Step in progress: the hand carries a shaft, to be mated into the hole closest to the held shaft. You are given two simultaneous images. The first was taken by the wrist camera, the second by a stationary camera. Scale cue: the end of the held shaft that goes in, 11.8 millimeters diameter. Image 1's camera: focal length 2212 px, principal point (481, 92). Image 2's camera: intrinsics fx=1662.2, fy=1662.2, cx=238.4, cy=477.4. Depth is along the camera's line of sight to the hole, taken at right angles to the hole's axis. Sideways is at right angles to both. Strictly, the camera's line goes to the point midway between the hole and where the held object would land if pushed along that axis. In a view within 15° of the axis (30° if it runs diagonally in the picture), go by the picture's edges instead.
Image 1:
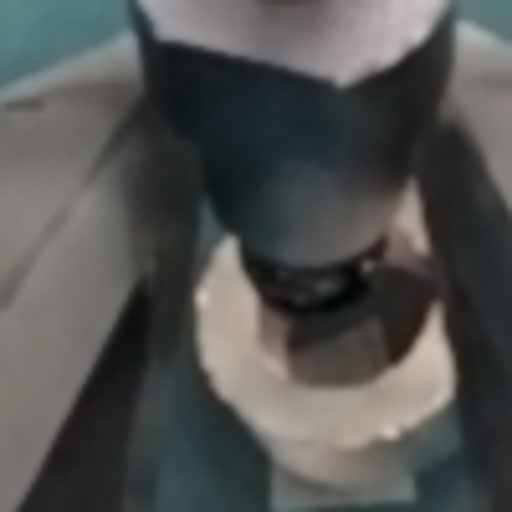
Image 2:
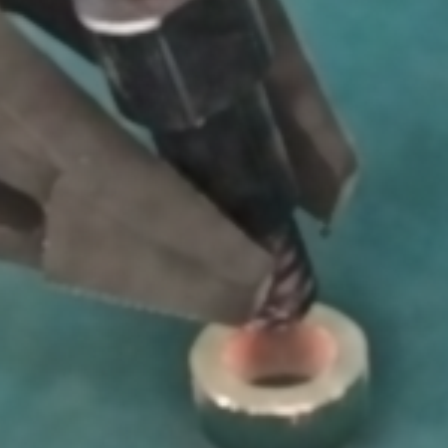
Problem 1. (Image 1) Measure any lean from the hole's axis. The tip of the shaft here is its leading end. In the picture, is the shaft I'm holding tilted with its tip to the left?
Yes
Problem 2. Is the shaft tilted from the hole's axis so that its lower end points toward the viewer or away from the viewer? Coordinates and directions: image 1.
away
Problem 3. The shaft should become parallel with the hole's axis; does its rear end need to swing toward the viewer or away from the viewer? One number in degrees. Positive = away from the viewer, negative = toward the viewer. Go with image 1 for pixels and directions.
11
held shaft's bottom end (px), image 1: (314, 259)
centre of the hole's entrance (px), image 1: (343, 301)
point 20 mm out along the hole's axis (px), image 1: (280, 197)
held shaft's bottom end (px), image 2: (277, 305)
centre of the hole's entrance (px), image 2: (278, 353)
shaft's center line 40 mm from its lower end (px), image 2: (189, 75)
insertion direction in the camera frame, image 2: [0.07, 0.73, 0.68]
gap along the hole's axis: 8.4 mm
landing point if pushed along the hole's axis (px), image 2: (281, 352)
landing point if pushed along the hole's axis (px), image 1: (339, 300)
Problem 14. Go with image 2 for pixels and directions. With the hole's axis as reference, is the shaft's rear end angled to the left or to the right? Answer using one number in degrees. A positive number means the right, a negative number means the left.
-12
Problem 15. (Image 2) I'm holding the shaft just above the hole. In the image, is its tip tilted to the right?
Yes
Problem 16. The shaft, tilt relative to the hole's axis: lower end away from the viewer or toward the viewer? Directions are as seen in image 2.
away
